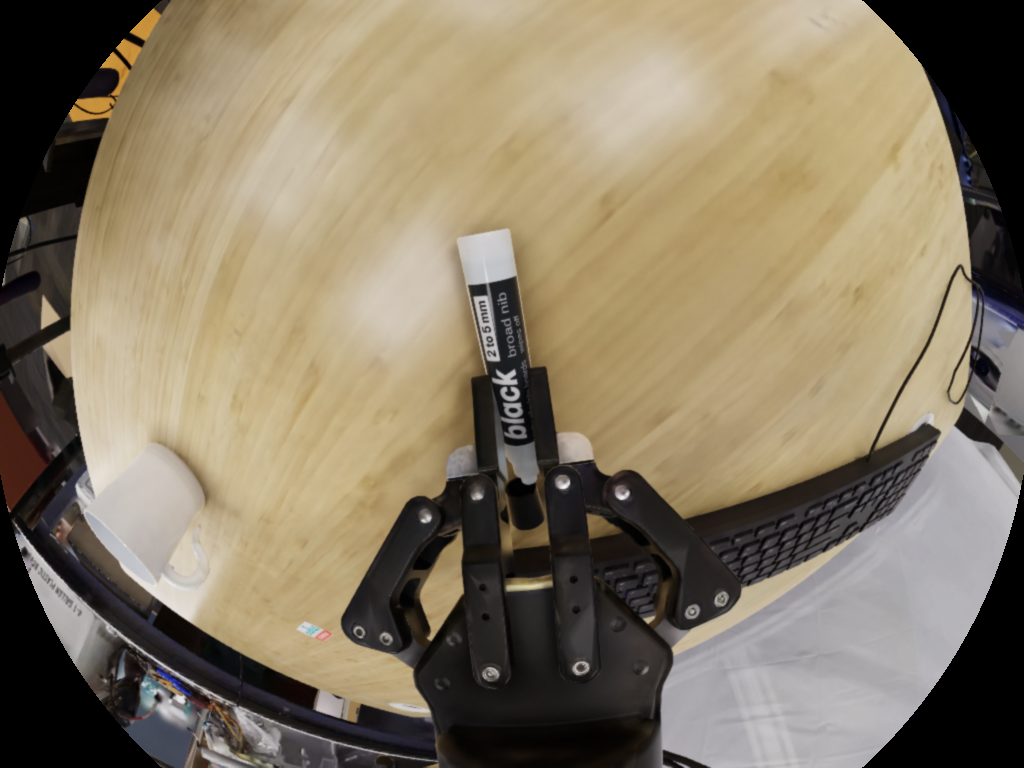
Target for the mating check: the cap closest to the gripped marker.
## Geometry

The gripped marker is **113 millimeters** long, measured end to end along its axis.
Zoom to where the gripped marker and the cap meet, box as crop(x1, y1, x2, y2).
crop(490, 430, 600, 540)
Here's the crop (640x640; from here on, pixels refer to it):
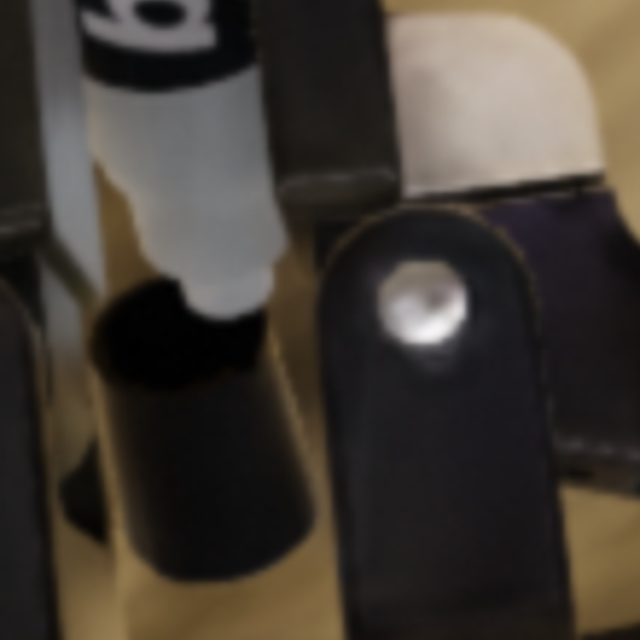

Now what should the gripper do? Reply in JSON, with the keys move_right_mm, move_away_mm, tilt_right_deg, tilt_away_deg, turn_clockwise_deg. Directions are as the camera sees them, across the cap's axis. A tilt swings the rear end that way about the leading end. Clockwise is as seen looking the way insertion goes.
{"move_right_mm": -4.8, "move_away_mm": 9.6, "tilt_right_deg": -1, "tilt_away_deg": -3, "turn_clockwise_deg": 0}
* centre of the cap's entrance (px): (177, 332)
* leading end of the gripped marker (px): (243, 359)
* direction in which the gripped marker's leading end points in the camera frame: [0.17, 0.89, 0.42]
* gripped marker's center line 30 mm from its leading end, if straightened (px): (181, 69)
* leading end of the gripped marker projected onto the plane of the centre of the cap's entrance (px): (251, 398)
